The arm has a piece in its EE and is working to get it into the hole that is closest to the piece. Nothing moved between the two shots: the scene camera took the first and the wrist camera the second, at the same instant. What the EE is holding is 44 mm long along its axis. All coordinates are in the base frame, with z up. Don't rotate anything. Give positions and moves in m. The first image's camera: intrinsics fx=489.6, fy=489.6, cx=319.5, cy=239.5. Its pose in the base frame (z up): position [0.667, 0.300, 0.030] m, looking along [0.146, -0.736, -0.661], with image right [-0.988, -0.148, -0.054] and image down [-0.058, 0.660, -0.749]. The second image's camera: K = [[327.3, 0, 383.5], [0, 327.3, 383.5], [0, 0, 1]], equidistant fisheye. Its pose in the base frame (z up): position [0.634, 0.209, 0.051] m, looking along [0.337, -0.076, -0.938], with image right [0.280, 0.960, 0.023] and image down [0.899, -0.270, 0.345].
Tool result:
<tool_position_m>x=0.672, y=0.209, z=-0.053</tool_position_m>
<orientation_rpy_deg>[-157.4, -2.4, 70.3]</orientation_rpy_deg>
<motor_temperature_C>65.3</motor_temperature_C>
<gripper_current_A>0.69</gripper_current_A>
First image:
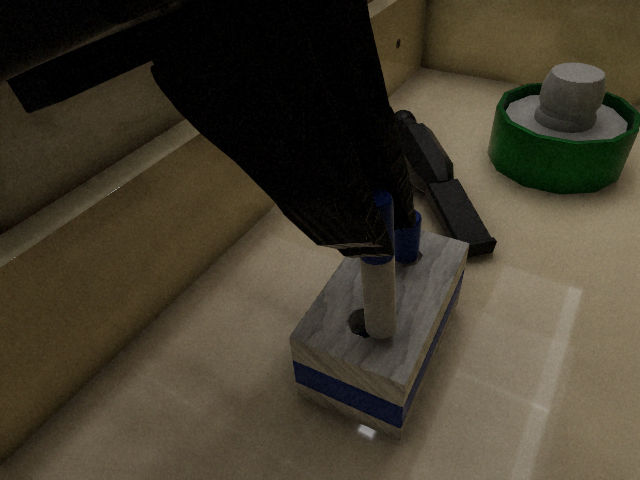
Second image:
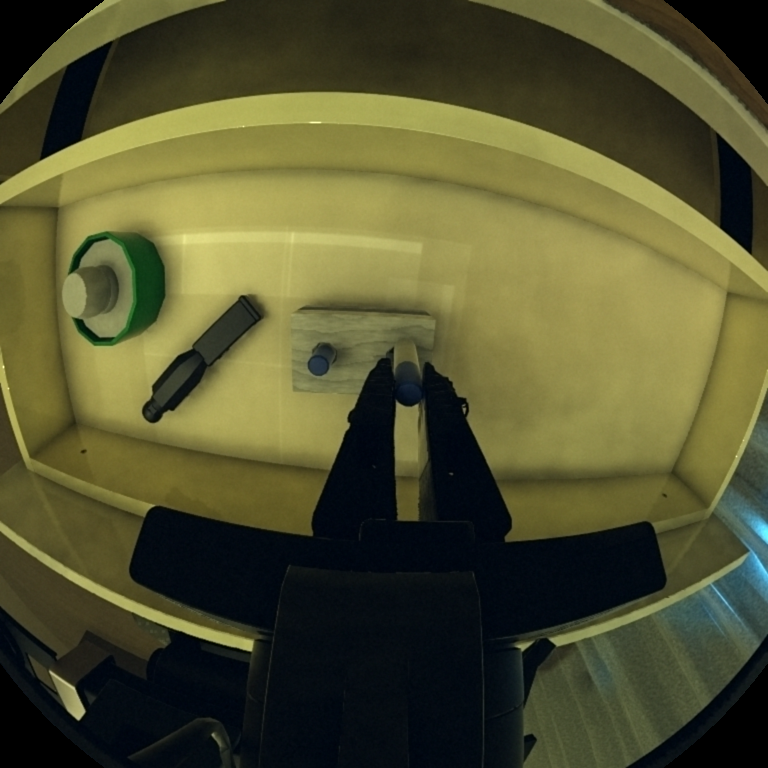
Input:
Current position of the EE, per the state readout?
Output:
x=0.672, y=0.209, z=-0.053

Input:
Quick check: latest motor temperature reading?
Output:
65.3 C

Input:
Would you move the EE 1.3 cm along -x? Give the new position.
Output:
x=0.659, y=0.209, z=-0.053
